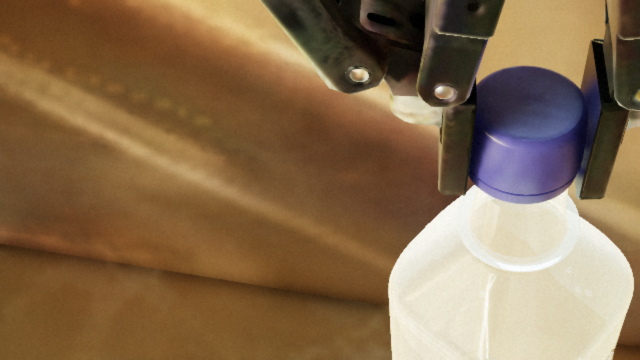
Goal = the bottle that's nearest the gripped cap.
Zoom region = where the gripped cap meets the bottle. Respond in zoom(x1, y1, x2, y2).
zoom(420, 100, 600, 280)
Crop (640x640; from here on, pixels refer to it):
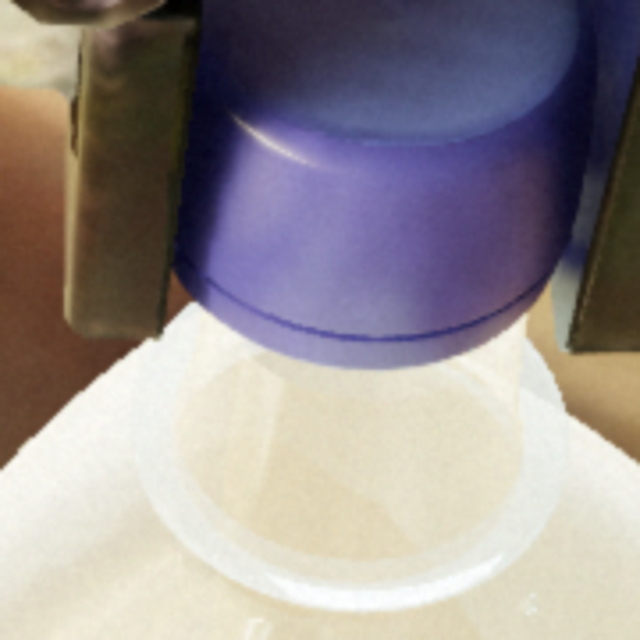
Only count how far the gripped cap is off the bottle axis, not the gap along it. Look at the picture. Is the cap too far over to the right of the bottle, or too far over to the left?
left
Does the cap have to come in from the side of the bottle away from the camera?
Yes
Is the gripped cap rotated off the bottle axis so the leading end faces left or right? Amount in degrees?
1° left
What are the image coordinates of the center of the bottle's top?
x=366, y=274
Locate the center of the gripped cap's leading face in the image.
x=354, y=220
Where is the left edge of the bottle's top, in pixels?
x=206, y=255
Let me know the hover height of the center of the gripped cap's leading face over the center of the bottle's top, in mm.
2.6
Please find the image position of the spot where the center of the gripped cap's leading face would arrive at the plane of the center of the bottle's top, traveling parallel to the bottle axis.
x=351, y=244
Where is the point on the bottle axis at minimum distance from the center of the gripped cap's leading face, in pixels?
x=369, y=251
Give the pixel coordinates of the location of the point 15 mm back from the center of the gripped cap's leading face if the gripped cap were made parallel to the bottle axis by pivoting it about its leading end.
x=371, y=80
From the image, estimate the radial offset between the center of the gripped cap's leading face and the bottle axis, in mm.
3.0
